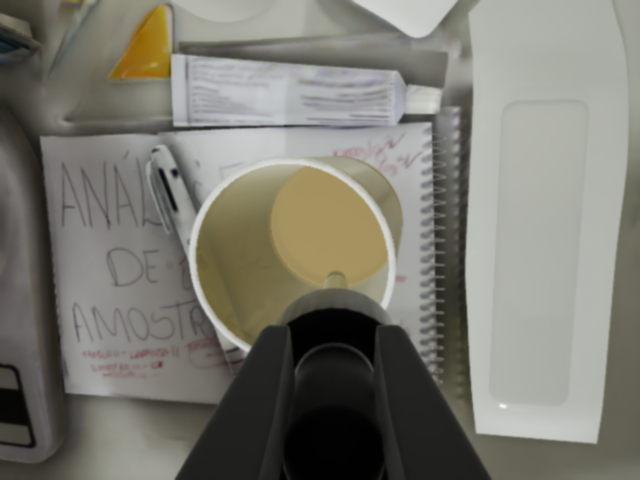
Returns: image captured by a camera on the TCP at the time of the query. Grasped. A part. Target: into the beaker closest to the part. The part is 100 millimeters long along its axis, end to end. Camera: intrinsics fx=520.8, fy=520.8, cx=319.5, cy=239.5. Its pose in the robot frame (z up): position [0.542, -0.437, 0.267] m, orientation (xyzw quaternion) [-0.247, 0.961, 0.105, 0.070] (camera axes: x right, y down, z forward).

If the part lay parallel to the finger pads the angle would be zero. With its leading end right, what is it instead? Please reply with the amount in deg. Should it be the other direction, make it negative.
0.1
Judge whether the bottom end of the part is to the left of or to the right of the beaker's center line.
Right
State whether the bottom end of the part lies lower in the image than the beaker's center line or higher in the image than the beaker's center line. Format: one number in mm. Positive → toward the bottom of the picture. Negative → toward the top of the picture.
1.7
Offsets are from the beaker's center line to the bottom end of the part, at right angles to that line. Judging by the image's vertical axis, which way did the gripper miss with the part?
Down
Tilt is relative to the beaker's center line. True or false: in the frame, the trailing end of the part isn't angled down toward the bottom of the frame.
True
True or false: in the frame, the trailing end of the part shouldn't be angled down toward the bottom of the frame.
False
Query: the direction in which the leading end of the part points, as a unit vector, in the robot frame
[0.12, 0.10, -0.99]
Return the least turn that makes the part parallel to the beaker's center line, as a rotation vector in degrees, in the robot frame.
[-6, 7, 0]
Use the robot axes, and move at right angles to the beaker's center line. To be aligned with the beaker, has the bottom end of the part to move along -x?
No
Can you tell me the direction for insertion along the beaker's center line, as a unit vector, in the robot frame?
[0.00, 0.00, -1.00]
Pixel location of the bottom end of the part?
[335, 278]
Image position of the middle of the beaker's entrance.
[287, 264]
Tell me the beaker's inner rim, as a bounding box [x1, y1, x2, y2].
[194, 163, 388, 359]
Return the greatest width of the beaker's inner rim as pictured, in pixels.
200 px
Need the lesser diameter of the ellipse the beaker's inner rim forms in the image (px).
189 px
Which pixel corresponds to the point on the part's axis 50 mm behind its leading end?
[335, 331]
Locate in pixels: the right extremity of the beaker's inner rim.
[389, 268]
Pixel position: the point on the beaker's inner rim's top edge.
[286, 163]
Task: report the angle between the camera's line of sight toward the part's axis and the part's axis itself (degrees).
12.1°
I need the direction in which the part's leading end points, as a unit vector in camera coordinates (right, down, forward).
[0.03, -0.14, 0.99]
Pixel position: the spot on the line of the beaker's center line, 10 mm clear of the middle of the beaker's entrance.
[279, 271]
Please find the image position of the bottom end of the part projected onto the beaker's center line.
[281, 270]
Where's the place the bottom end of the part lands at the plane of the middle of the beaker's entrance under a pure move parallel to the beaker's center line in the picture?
[340, 271]
